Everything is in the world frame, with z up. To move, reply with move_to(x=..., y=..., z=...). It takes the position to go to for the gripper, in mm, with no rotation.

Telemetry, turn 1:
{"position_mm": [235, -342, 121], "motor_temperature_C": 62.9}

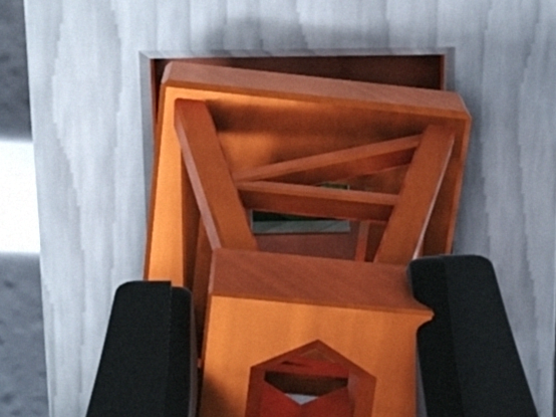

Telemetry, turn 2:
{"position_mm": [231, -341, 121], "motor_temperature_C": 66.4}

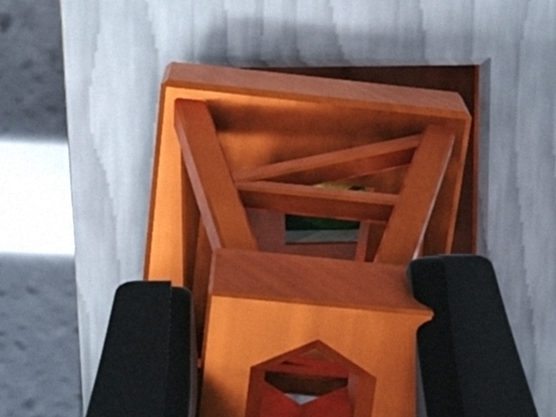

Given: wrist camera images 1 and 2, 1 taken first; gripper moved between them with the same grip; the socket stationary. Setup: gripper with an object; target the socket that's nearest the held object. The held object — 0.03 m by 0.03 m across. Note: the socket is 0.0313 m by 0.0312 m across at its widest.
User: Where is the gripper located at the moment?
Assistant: [231, -341, 121]
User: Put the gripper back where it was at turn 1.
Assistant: move_to(x=235, y=-342, z=121)
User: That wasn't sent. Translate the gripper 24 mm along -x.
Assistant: move_to(x=207, y=-341, z=121)
